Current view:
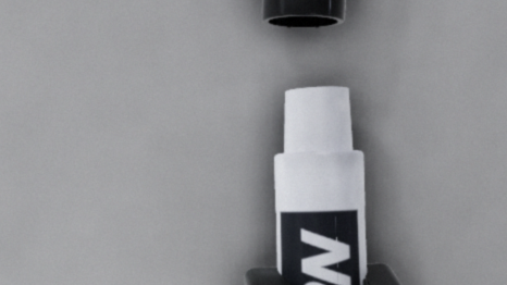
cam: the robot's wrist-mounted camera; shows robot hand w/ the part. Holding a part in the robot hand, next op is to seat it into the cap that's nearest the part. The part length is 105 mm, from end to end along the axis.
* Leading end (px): (316, 90)
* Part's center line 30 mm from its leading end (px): (321, 245)
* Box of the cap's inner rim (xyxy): [268, 15, 338, 27]
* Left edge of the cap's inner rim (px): (267, 21)
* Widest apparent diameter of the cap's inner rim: 70 px
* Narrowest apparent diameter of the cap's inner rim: 12 px
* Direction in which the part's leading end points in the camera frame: [-0.03, -1.00, -0.02]
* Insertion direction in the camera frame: [0.03, -1.00, -0.05]
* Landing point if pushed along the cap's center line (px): (319, 21)
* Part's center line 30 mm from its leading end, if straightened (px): (310, 245)
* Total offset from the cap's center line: 0.31 cm
